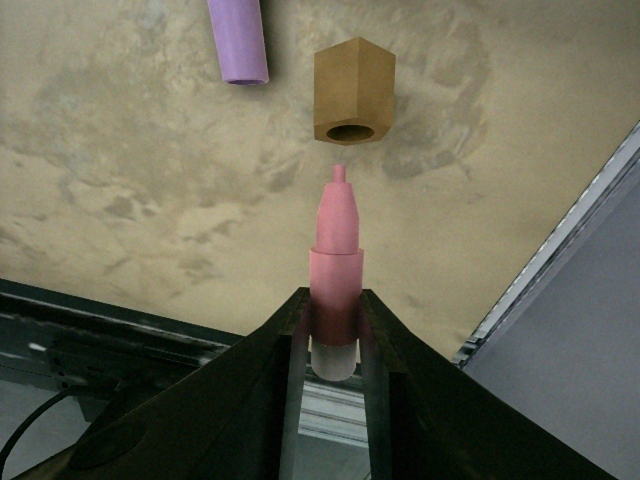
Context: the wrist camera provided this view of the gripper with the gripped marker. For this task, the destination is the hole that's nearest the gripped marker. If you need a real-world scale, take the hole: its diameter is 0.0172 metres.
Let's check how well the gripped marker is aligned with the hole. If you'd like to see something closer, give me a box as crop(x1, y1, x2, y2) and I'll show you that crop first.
crop(260, 0, 530, 270)
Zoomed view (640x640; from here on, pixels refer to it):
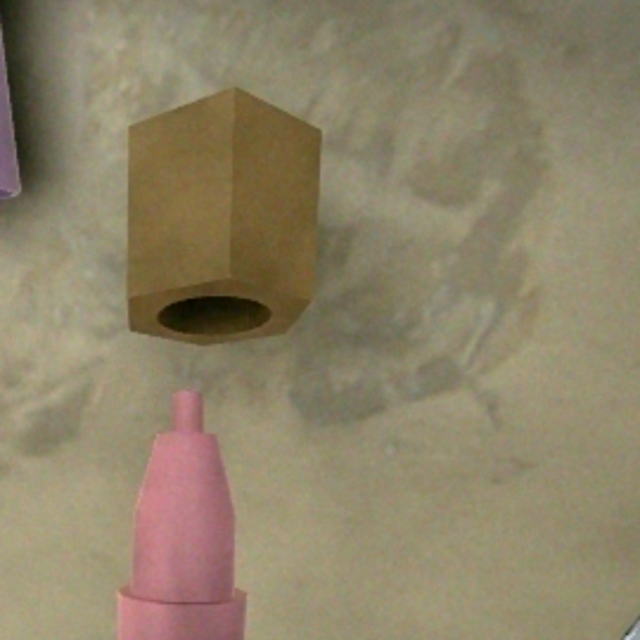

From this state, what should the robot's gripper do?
Tilt the gripped marker's tail end 3° closer to the camera, pivoting on its leading end. Move the gripped marker 3.4 mm right and 3.0 mm farther from the camera. Then push it straight in.
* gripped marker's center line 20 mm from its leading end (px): (184, 521)
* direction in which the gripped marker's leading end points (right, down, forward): [0.02, -0.99, -0.15]
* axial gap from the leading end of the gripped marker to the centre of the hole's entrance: 10.8 mm
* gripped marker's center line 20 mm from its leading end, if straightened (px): (185, 521)
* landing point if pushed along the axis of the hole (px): (190, 311)
